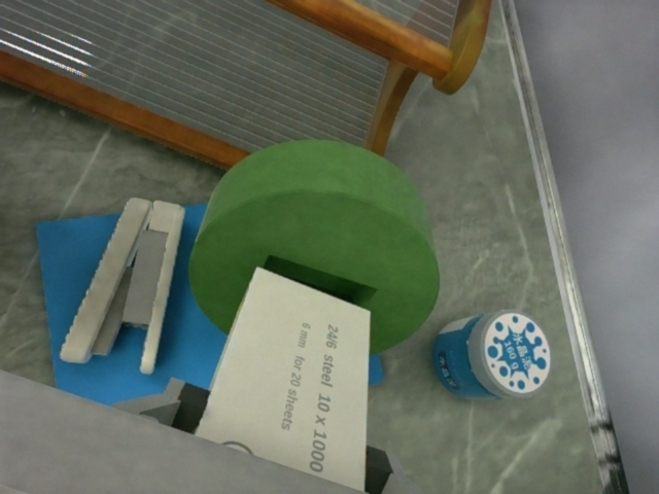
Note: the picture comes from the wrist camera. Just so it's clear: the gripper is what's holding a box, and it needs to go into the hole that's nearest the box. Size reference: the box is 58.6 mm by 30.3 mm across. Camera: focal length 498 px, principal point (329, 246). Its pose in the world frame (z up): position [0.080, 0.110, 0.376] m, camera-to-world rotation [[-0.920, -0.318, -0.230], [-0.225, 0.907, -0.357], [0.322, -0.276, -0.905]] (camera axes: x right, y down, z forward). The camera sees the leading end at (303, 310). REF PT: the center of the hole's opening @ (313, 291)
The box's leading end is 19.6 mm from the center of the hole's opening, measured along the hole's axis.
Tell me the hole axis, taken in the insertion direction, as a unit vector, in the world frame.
[0.01, -0.88, -0.47]

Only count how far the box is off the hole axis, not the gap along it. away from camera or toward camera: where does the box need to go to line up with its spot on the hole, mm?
away from camera, 7 mm

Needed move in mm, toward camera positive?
-7 mm

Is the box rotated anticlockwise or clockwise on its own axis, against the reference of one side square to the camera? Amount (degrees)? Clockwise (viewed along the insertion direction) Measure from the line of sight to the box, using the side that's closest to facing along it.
13° clockwise

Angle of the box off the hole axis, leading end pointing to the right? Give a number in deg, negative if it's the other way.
4

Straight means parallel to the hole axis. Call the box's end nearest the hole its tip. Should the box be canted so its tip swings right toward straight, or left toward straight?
Left

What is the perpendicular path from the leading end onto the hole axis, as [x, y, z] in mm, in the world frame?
[-6.3, 2.4, -4.6]

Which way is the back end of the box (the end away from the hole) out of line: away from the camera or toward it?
Toward it

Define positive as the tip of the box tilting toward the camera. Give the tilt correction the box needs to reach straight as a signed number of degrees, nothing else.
9
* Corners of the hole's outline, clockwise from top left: (268, 254), (378, 289), (352, 323), (250, 293)
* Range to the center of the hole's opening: 26.5 cm
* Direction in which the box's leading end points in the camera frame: [0.09, -0.54, 0.83]
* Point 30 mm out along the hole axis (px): (310, 337)
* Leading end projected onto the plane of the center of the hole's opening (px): (306, 281)
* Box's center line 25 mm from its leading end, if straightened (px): (299, 353)
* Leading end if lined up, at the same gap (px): (311, 320)
